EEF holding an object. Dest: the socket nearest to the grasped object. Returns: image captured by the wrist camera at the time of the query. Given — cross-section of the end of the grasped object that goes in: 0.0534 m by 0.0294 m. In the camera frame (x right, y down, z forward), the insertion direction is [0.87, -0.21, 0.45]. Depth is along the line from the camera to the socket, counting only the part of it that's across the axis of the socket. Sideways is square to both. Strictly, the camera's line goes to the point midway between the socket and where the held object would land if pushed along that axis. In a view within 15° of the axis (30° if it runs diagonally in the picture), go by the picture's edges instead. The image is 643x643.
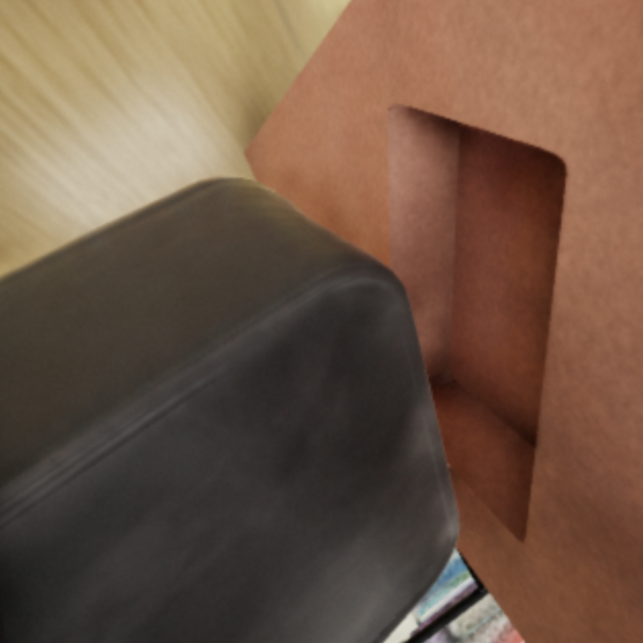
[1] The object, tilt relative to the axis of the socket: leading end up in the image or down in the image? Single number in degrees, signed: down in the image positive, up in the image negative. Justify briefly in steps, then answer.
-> Leading end at [370, 355]
30 mm back along its center line: [143, 528]
If it were straight, that would be at [116, 457]
The difference has a component of 78.2 px down in the image
At about 10.59 px/mm, that's 78.2 / 10.59 = 7.4 mm
Its tail end leans asin(7.4 / 30) = 14° that way, so its leading end points up in the image
Answer: -14
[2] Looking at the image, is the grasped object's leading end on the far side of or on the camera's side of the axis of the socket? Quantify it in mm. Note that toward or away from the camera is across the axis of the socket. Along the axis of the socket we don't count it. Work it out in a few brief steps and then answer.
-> Leading end at [370, 355], socket at [452, 319]
Gap along the axis ≈ 13.8 mm
Pushed straight in, it lands at [454, 322]
Its miss has a component of 0.7 px towards the camera
Scale that way ≈ 3.68 px/mm
Offset = 0.7 / 3.68 = 0.2 mm
Answer: 0.2 mm to the camera's side
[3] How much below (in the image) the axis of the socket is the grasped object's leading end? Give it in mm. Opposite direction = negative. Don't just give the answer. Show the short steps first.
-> Leading end at [370, 355], socket at [452, 319]
Gap along the axis ≈ 13.8 mm
Pushed straight in, it lands at [454, 322]
Its miss has a component of 3.3 px down in the image
Scale that way ≈ 7.23 px/mm
Offset = 3.3 / 7.23 = 0.5 mm
Answer: 0.5
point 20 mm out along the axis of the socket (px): [326, 369]
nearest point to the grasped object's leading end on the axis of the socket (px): [368, 352]
